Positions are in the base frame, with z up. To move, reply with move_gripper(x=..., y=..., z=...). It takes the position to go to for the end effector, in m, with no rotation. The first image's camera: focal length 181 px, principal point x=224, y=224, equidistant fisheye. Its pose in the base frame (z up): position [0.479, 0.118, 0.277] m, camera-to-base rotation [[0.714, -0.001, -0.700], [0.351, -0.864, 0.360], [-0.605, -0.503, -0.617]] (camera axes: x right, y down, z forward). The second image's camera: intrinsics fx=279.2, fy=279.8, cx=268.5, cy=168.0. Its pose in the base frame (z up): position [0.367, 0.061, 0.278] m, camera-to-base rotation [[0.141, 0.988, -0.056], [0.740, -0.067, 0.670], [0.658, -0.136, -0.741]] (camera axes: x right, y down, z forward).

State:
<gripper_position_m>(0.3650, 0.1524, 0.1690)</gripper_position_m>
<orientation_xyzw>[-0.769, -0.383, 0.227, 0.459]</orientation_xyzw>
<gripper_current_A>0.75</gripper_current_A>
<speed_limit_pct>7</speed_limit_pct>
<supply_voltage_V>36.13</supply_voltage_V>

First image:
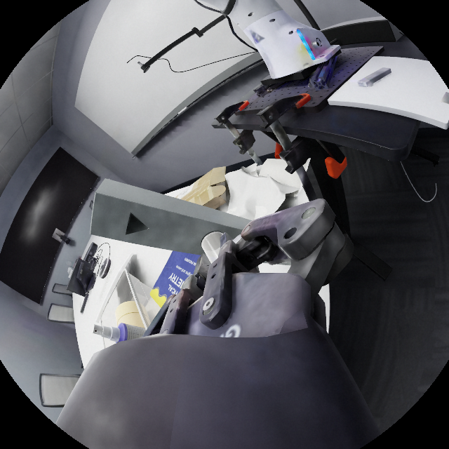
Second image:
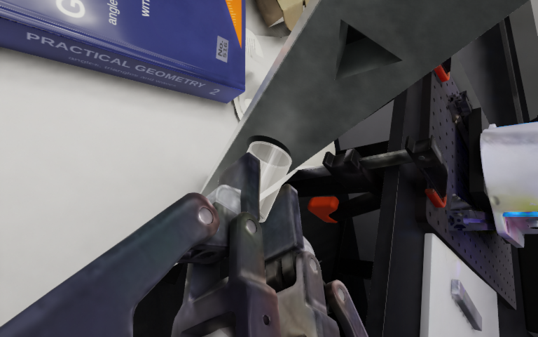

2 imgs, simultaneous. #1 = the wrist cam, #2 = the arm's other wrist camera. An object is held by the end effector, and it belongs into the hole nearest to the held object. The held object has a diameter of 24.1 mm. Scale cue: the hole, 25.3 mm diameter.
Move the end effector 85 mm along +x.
move_gripper(x=0.4500, y=0.1524, z=0.1690)
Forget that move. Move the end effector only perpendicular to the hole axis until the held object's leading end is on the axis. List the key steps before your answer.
Now at (0.3650, 0.1524, 0.1690)
Move by (-0.0005, -0.0007, -0.0022)
x: 0.3650 - 0.0005 = 0.3645
y: 0.1524 - 0.0007 = 0.1517
z: 0.1690 - 0.0022 = 0.1668
Answer: move_gripper(x=0.3645, y=0.1517, z=0.1668)
